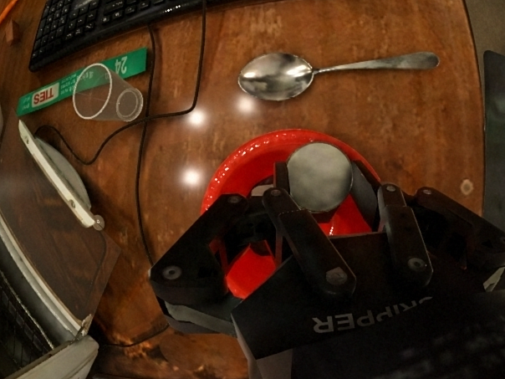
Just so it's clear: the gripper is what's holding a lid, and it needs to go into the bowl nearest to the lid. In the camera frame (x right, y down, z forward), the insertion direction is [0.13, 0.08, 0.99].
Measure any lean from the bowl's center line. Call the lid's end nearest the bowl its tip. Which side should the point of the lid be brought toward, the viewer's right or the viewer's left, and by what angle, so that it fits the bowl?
The viewer's right, 8°
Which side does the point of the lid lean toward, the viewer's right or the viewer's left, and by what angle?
The viewer's left, 8°
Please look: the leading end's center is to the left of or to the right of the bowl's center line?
Right
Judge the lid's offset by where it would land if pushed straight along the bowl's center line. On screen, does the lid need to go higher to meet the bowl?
No
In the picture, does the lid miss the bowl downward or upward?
It misses upward in the picture.
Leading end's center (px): [316, 177]
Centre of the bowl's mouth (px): [295, 232]
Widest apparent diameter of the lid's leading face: 70 px
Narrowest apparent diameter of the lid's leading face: 68 px
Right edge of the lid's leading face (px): [350, 177]
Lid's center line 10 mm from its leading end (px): [319, 176]
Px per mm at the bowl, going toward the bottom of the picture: 1.3
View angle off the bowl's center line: 14°
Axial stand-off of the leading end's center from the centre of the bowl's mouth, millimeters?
Can't tell exactly from nearly end-on: probably 11 to 32 mm. A look from the side would help.
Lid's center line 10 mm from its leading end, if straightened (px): [317, 178]
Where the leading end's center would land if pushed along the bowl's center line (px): [315, 176]
